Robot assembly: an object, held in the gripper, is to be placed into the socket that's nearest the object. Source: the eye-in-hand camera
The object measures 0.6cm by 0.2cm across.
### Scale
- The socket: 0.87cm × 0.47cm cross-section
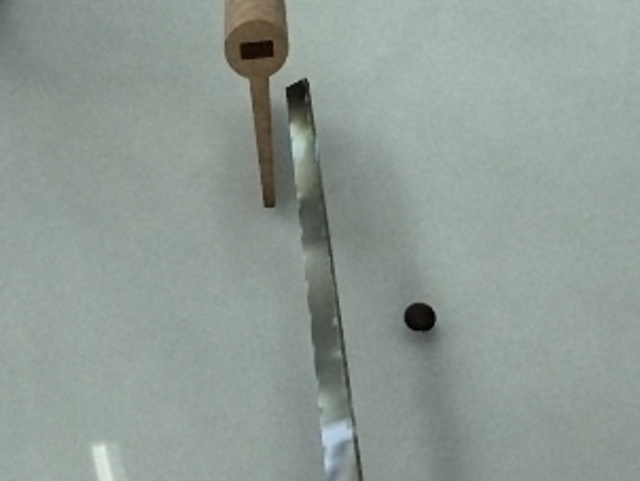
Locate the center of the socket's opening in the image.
(256,50)

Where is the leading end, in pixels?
(297,85)

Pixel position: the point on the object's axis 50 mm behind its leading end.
(311,201)

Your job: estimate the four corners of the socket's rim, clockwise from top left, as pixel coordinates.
(239,43), (272,40), (274,57), (240,60)

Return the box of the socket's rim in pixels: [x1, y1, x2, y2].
[239, 40, 274, 60]

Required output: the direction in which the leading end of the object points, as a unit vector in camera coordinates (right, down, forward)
[0.00, -0.72, 0.69]

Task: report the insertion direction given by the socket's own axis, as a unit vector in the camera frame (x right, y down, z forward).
[0.01, -0.72, 0.69]

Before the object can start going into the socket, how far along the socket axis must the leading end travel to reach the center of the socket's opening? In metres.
0.0073 m

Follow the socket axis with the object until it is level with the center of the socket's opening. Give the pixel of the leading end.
(295,71)

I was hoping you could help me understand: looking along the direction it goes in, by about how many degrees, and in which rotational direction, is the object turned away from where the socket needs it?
26° counterclockwise

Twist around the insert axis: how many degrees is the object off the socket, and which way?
26°, counterclockwise

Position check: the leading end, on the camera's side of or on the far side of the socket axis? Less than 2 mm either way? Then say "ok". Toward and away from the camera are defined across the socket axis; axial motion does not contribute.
far side

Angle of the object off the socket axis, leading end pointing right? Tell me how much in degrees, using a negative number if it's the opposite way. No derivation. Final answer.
-1

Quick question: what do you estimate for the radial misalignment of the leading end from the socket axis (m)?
0.0120 m

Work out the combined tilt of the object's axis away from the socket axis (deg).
1 degree
